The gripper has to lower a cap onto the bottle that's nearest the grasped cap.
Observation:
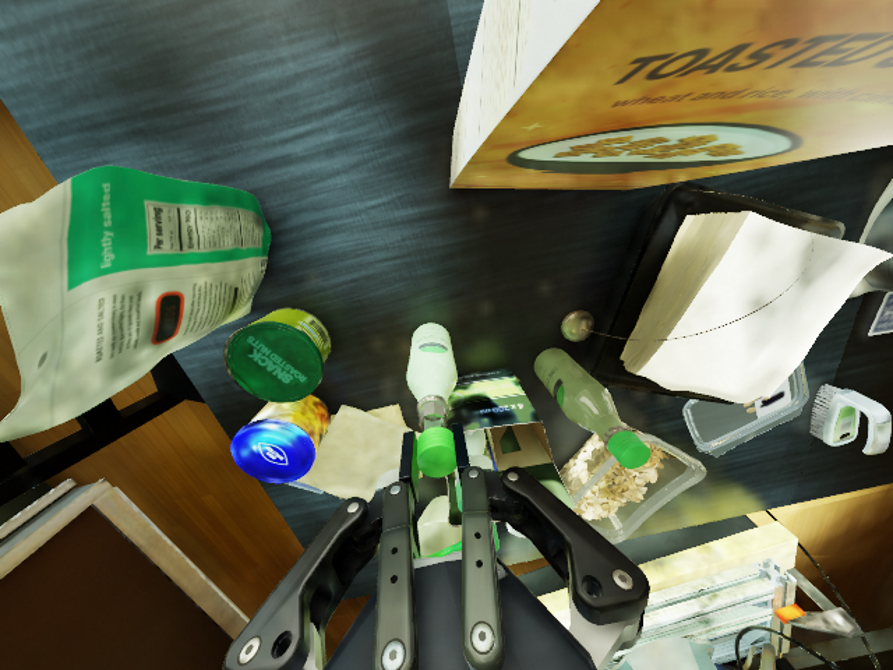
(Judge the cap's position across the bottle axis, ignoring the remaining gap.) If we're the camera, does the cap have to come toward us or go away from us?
away from us
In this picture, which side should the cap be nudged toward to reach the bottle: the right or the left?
It should be nudged toward the left.
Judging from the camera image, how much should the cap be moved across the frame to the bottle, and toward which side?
2.2 mm toward the left
